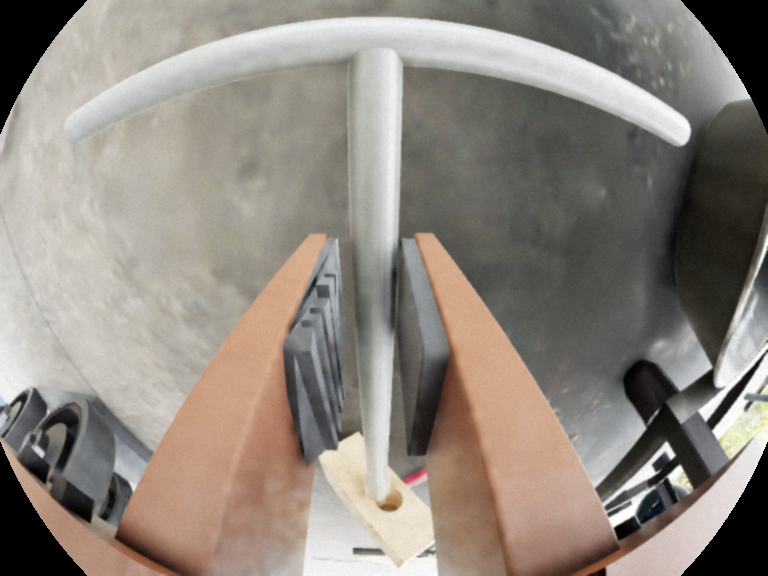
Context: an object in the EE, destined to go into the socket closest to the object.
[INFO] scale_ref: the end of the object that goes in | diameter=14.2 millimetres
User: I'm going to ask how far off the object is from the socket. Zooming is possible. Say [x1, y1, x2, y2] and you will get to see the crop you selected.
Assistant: [330, 440, 430, 540]
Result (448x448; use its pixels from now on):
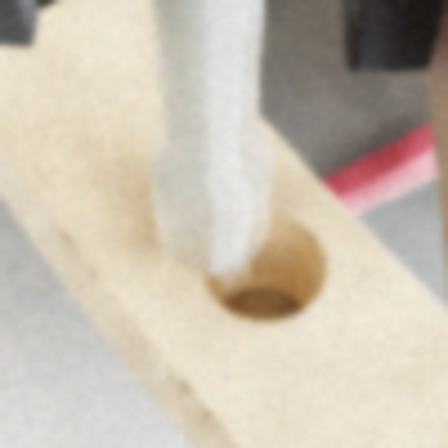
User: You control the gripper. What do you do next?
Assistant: Tilt the object's rear end 2° farther from the camera, pivoting on its leading end. Move the object 7.2 mm right and 4.5 mm closer to the camera. Then guide it straight in.
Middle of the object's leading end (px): [211, 226]
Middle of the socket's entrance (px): [265, 266]
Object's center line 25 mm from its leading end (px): [210, 165]
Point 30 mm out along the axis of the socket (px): [270, 191]
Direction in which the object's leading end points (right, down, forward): [-0.01, 0.86, 0.52]
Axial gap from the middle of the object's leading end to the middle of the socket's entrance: 4.7 mm
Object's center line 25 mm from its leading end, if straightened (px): [208, 159]
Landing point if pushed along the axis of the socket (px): [212, 237]
